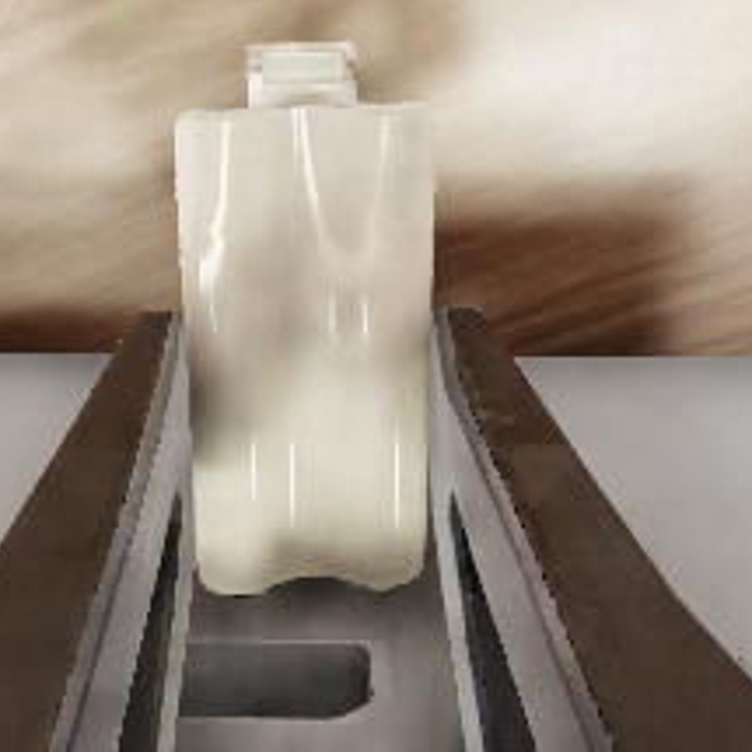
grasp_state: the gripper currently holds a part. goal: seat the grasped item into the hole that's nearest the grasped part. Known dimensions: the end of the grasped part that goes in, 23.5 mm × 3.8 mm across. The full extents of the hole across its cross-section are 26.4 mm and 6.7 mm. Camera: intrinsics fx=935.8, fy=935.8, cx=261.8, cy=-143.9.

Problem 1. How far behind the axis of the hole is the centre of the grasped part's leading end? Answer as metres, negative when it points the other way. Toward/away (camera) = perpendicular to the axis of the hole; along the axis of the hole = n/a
0.006

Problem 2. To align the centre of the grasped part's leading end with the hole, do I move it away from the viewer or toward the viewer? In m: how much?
0.006 m toward

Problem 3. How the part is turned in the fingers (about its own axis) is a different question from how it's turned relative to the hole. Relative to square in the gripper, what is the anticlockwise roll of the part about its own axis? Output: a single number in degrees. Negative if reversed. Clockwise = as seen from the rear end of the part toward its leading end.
3

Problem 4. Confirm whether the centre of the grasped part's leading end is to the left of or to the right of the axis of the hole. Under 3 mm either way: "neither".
Right

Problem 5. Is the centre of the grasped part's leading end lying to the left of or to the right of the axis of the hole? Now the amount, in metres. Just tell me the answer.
0.008 m right

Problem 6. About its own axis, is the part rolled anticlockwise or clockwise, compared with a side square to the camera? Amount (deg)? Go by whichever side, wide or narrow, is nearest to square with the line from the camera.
4° anticlockwise

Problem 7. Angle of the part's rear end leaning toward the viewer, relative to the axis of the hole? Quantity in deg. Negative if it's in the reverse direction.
-1

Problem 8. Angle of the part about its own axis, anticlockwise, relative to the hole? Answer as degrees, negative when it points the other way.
4

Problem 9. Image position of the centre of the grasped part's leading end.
(311, 587)

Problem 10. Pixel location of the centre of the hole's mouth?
(239, 679)

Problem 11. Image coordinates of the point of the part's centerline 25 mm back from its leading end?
(308, 393)

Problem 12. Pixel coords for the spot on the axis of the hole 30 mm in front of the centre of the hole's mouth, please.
(229, 441)

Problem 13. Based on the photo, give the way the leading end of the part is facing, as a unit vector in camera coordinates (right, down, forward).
[0.02, 0.97, 0.26]

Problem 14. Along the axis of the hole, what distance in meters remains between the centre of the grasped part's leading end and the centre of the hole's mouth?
0.003 m

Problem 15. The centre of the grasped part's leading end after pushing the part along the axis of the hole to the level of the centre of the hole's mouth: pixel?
(311, 610)
